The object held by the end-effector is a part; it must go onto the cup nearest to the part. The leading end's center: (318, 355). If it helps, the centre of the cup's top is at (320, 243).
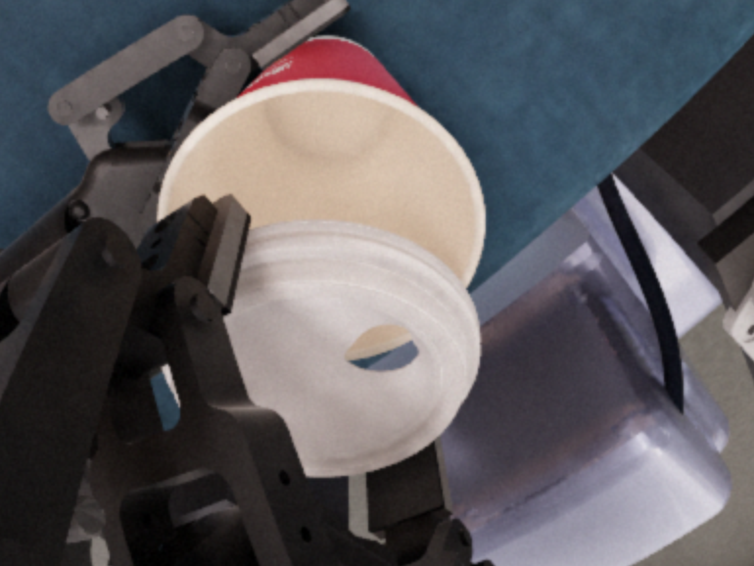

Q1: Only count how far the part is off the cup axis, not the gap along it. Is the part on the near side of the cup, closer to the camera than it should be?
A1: No
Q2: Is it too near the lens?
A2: No
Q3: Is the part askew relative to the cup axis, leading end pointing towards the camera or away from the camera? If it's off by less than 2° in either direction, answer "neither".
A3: neither
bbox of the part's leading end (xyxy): [160, 219, 479, 449]
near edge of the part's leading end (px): (325, 219)
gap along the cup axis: 5.3 mm
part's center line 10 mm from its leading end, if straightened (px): (317, 383)
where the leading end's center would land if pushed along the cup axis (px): (319, 342)
